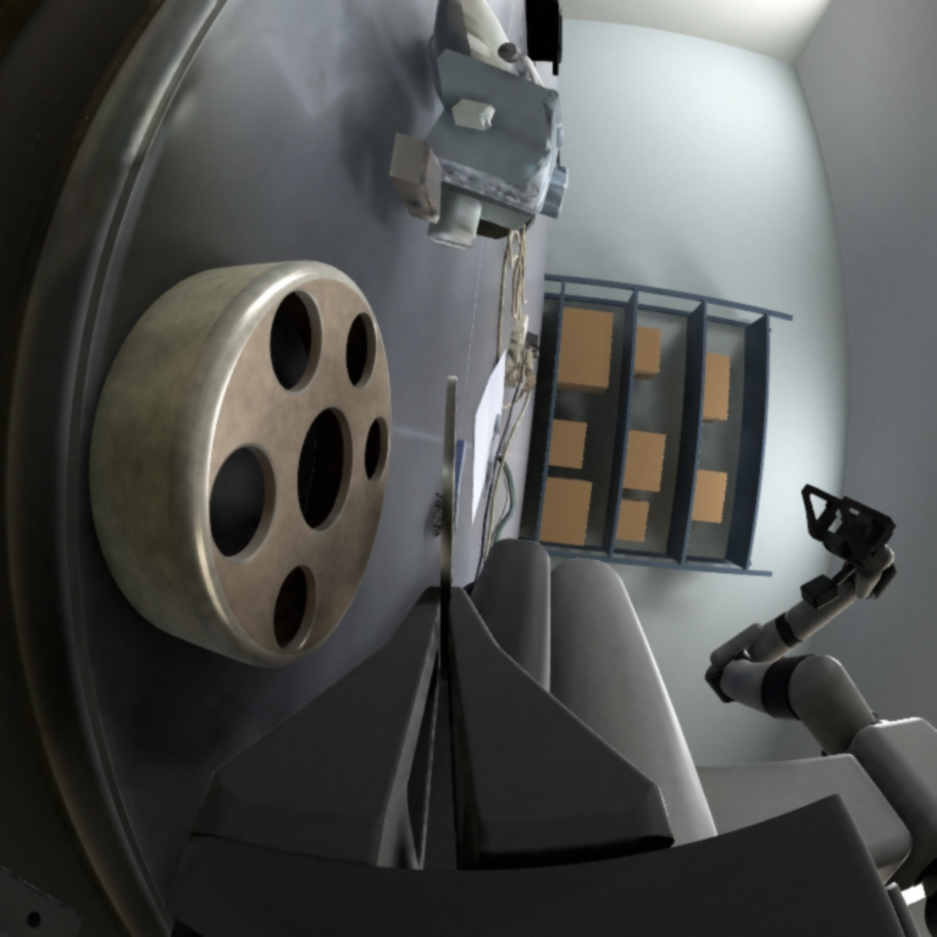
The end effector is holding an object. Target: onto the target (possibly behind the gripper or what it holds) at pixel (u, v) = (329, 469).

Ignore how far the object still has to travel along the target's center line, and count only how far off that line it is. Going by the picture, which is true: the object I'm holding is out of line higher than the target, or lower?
lower
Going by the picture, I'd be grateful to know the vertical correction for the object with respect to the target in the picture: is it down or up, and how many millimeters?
Up, 11.6 mm
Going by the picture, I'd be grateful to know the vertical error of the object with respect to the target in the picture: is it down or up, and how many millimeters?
Down, 11.6 mm
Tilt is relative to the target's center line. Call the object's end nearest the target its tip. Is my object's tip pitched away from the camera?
No.
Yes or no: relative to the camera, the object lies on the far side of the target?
Yes
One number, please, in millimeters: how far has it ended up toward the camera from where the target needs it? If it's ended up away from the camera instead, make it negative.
-31.0 mm
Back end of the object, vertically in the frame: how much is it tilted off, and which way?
6.3°, up
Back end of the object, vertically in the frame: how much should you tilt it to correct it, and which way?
6.3°, down
